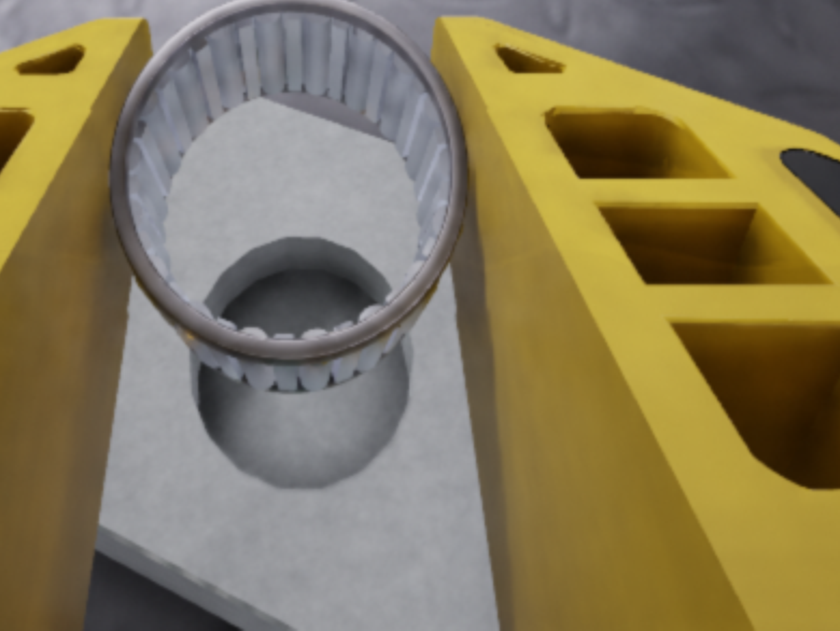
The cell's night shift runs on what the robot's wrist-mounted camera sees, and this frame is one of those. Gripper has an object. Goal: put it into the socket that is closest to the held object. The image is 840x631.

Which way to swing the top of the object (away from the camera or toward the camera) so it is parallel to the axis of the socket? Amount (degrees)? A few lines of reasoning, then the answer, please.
If it were straight, the object would be seen about 24° from end-on
It's seen about 15° from end-on
Its top leans 24 - 15 = 9° toward the camera, so its bottom points away from the camera
So: Away, 9°

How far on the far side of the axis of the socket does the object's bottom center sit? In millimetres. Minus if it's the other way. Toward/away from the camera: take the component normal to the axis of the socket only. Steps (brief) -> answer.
Bottom at (292, 220), socket at (301, 350)
Gap along the axis ≈ 63.1 mm
Pushed straight in, it lands at (305, 404)
Its miss has a component of 54.1 px toward the camera
Scale that way ≈ 7.21 px/mm
Offset = 54.1 / 7.21 = 7.5 mm
So: -7.5

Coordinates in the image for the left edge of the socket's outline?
(188, 361)

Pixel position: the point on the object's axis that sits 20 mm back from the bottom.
(288, 159)

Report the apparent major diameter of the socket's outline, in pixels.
254 px

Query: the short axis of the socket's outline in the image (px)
222 px

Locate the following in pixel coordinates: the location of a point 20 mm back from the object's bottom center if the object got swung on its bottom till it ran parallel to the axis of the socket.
(285, 124)

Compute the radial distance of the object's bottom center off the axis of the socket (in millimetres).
7.5 mm
